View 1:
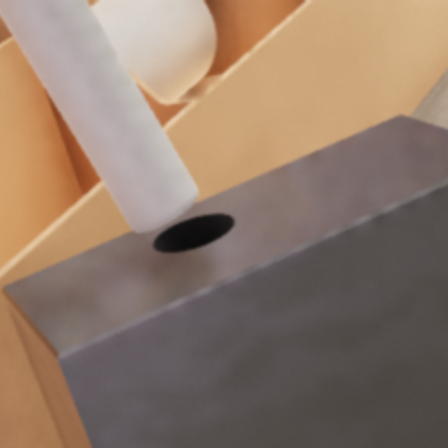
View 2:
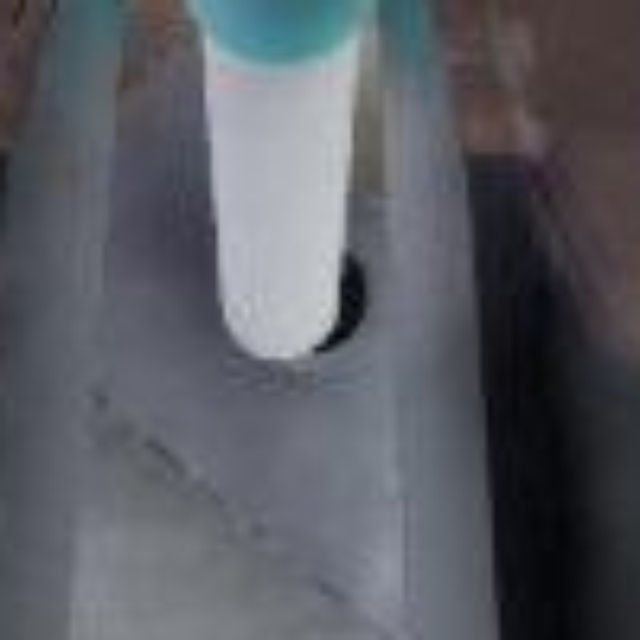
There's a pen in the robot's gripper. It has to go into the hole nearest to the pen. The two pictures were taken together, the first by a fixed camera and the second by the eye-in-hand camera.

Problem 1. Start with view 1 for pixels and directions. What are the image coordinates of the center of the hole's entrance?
[193, 232]
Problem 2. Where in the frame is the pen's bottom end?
[169, 216]
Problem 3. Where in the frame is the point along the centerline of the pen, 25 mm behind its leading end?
[65, 44]
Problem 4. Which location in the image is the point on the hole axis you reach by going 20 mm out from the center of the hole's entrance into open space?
[147, 89]
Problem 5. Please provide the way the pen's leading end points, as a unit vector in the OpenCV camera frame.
[0.51, 0.82, 0.27]
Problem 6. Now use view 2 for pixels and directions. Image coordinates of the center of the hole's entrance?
[318, 308]
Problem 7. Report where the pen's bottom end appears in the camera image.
[280, 305]
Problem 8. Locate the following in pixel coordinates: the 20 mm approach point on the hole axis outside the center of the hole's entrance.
[322, 316]
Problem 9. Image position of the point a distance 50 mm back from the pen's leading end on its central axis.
[280, 129]
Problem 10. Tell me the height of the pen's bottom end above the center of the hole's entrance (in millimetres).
4.2 mm
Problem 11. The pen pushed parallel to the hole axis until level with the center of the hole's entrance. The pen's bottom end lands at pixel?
[279, 303]
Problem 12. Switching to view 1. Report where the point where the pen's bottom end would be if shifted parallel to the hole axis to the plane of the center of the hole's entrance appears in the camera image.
[178, 244]
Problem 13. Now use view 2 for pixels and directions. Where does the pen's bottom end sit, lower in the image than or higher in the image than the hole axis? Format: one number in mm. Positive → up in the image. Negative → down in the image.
0.4
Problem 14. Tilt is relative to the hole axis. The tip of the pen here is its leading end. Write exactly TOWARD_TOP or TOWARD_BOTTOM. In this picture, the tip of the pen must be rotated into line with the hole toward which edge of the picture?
TOWARD_TOP
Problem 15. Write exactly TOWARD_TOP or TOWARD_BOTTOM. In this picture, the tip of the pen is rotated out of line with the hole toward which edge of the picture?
TOWARD_BOTTOM
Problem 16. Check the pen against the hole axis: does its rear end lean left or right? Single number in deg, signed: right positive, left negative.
0
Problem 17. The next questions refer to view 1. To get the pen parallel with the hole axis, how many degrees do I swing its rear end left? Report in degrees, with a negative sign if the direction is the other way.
-13
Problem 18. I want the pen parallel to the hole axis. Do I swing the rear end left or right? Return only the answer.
right
